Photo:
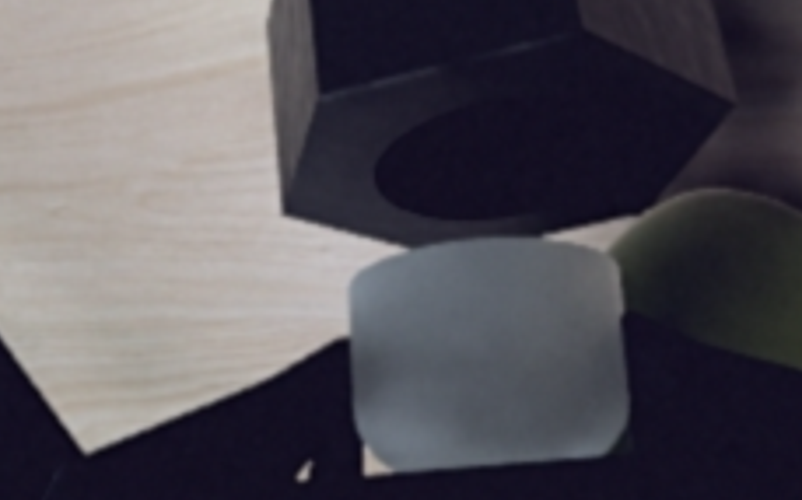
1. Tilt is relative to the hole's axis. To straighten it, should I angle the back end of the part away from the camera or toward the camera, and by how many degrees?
Toward the camera, 4 degrees
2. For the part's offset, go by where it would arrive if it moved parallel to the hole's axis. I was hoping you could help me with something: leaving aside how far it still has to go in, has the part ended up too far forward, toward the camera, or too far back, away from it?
forward
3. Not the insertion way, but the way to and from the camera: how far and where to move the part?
7.8 mm farther from the camera
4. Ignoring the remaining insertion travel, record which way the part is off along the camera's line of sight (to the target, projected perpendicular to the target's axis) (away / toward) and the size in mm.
Toward, 7.8 mm
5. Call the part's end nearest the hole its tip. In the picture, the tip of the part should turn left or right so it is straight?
left
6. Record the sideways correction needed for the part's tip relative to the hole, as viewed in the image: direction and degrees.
Left, 5°
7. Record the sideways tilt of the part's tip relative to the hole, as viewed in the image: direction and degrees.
Right, 5°
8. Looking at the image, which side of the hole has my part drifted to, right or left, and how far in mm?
Left, 6.3 mm
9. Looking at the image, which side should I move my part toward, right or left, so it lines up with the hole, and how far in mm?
Right, 6.3 mm
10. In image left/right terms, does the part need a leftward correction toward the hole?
No
